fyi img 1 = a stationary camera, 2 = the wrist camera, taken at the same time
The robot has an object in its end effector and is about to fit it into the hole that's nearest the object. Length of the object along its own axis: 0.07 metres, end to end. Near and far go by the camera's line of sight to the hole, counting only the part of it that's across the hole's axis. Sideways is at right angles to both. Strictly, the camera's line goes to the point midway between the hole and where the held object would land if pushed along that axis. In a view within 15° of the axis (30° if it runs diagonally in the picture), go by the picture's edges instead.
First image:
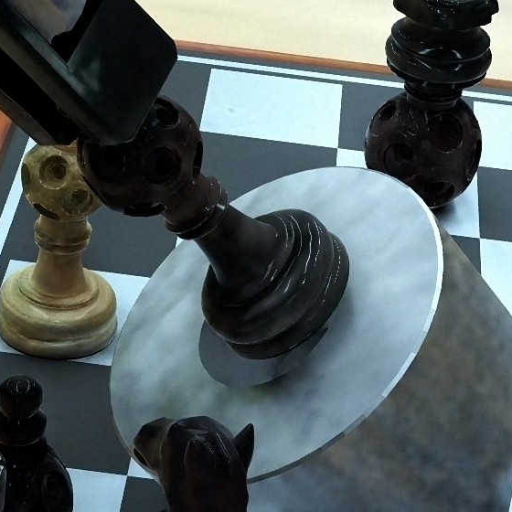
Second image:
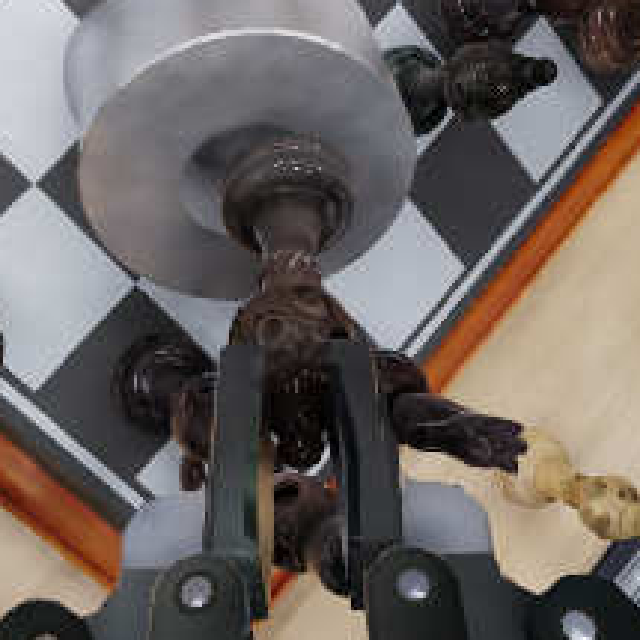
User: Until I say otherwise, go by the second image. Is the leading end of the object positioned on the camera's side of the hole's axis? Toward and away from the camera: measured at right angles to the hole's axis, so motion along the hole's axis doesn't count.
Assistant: yes
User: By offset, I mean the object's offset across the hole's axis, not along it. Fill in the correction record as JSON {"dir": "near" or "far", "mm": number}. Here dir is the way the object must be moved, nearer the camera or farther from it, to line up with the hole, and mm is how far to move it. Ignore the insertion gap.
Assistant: {"dir": "far", "mm": 1}
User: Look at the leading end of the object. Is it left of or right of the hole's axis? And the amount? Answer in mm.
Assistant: right, 8 mm
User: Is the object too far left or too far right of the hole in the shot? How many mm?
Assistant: Right, 8 mm
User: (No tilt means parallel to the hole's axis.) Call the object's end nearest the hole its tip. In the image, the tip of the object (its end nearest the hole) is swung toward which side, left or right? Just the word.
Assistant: right
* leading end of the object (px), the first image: (288, 297)
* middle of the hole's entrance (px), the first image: (268, 317)
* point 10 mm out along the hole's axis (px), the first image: (241, 287)
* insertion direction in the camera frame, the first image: [0.51, 0.61, 0.61]
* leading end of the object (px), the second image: (287, 186)
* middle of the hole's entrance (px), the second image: (250, 182)
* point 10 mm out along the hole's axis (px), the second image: (255, 211)
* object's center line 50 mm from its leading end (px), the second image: (297, 368)
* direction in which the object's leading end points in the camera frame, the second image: [-0.01, -0.68, 0.73]
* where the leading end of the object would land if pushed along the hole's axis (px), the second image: (283, 171)
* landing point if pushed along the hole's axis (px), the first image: (302, 313)
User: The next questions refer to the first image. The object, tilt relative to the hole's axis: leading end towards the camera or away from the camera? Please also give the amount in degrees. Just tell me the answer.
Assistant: towards, 5°
